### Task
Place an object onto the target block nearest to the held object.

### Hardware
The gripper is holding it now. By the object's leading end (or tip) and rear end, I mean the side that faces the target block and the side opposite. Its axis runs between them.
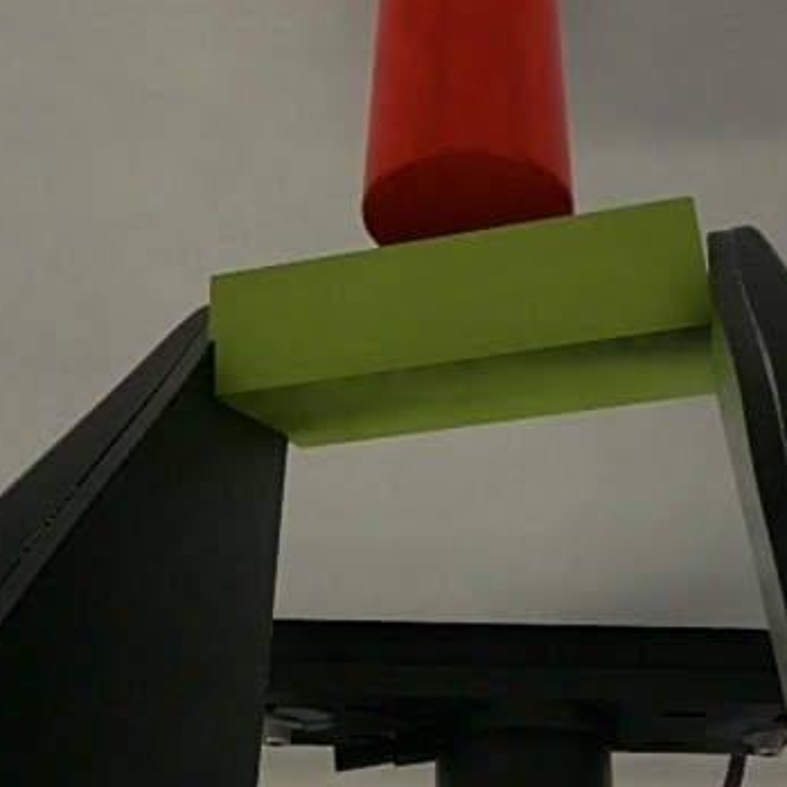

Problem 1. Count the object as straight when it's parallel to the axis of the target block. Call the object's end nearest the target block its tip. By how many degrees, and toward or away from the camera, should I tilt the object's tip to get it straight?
13 degrees, away from the camera.
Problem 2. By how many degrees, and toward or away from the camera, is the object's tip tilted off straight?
13 degrees, toward the camera.
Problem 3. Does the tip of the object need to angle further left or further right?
Further right
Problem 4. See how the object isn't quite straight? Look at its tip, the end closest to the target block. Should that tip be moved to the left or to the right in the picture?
Right
